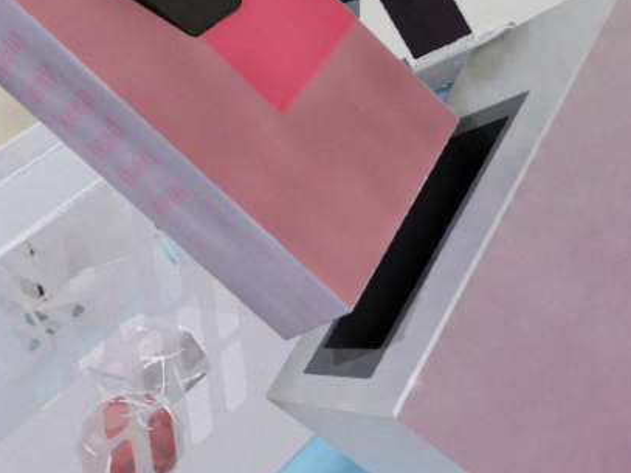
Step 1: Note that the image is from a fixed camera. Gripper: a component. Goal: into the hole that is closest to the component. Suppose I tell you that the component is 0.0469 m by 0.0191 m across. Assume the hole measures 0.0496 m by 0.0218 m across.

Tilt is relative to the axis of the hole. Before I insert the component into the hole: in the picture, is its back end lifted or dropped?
Lifted
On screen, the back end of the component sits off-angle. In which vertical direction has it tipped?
Up
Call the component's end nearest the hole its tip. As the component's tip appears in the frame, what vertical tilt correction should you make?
Tip tilted up
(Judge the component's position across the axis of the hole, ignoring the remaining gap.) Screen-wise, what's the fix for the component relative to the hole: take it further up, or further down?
Take it further up on the screen.
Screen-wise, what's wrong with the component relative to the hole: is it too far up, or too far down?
It's too far down on the screen.
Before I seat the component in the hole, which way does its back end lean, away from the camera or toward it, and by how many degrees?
Away from the camera, by 3 degrees.
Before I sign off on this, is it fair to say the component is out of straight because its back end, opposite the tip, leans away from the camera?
Yes
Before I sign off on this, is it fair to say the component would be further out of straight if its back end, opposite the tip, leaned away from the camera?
Yes
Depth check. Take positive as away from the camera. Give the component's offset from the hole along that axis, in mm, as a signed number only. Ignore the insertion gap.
-7.4
